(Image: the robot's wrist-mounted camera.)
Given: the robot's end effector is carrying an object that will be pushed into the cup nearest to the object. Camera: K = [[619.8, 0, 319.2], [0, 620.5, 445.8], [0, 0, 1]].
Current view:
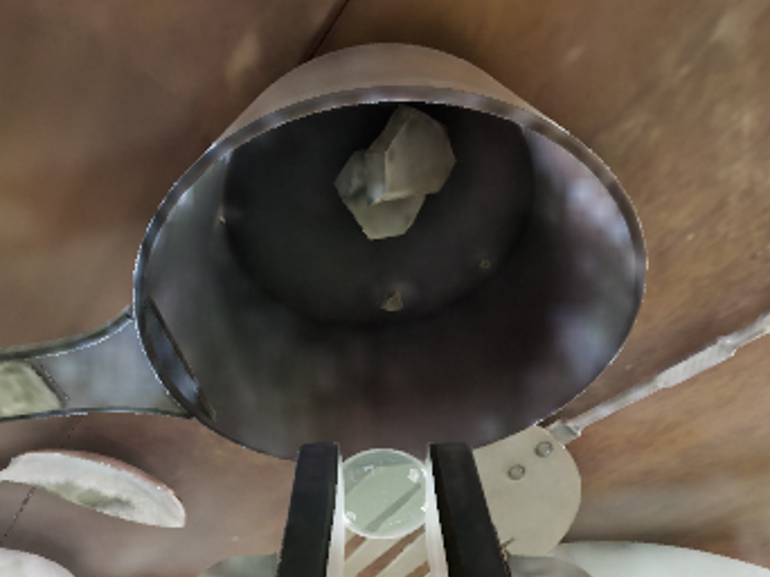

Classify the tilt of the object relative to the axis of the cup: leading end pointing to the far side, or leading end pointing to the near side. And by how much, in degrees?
Far side, 15°
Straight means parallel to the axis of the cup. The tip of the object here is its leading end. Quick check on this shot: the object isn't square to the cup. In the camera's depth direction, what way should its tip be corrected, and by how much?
Toward the camera, 15°
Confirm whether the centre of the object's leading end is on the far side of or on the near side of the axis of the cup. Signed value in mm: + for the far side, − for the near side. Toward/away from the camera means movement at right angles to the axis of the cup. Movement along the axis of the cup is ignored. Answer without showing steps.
16
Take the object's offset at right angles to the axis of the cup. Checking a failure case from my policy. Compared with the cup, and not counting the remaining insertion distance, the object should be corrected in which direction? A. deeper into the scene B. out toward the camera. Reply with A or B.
B
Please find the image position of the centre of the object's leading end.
(381, 482)
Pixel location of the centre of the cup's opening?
(380, 339)
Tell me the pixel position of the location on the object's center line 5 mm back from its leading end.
(382, 501)
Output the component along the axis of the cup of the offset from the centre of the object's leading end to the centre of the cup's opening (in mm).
20 mm
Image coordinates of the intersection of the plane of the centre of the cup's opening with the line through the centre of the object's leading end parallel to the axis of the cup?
(380, 397)
